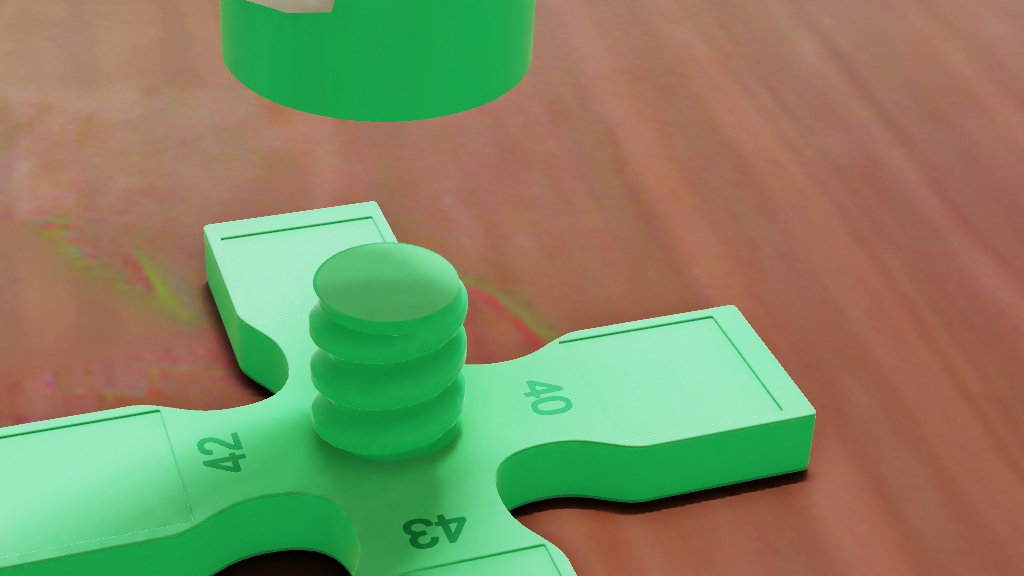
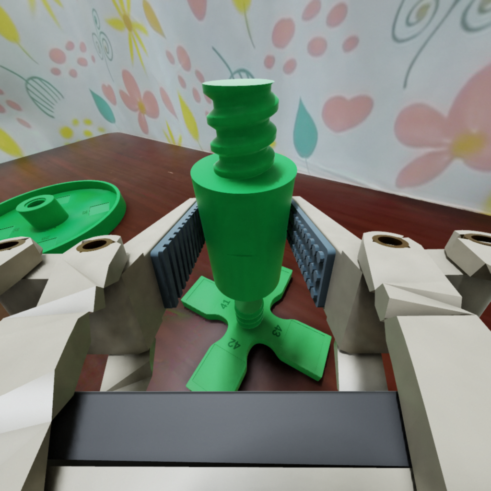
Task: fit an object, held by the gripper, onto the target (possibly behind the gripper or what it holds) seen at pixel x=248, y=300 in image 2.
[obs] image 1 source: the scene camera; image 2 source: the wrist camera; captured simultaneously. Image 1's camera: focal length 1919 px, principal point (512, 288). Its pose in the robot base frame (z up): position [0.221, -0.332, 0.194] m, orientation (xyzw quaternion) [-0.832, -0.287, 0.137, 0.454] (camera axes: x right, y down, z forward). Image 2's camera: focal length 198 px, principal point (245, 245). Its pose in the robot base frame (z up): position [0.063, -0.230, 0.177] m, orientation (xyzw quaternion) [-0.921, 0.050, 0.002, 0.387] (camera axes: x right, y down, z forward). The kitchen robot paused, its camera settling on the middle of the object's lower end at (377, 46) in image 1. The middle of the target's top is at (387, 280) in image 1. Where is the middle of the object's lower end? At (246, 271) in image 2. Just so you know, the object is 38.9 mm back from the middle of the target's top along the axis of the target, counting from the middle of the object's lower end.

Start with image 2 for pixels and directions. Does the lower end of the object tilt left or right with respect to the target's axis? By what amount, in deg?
left, 1°
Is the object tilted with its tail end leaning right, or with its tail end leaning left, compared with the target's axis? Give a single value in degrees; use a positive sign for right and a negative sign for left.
1
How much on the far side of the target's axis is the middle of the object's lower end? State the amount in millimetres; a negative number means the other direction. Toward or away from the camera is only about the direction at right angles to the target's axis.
-1.9
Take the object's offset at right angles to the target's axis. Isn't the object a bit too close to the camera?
Yes
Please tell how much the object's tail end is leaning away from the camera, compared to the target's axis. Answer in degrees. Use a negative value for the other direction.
1
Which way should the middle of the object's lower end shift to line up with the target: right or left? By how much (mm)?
left, 0.2 mm
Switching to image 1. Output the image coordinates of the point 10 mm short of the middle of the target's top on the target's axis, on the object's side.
(386, 222)
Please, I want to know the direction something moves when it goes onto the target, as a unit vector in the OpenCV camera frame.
[-0.03, 0.83, 0.55]
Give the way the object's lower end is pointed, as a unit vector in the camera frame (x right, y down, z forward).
[-0.05, 0.83, 0.55]
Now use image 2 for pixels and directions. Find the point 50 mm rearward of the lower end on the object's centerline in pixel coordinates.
(244, 203)
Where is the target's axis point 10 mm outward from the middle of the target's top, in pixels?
(247, 293)
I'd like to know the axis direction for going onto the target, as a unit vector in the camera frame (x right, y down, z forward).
[0.04, 0.71, 0.70]
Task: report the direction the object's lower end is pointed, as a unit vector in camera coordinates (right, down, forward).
[0.02, 0.72, 0.69]
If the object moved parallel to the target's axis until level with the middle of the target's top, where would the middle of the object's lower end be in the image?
(248, 303)
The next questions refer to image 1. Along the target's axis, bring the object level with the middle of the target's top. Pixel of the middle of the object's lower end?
(379, 285)
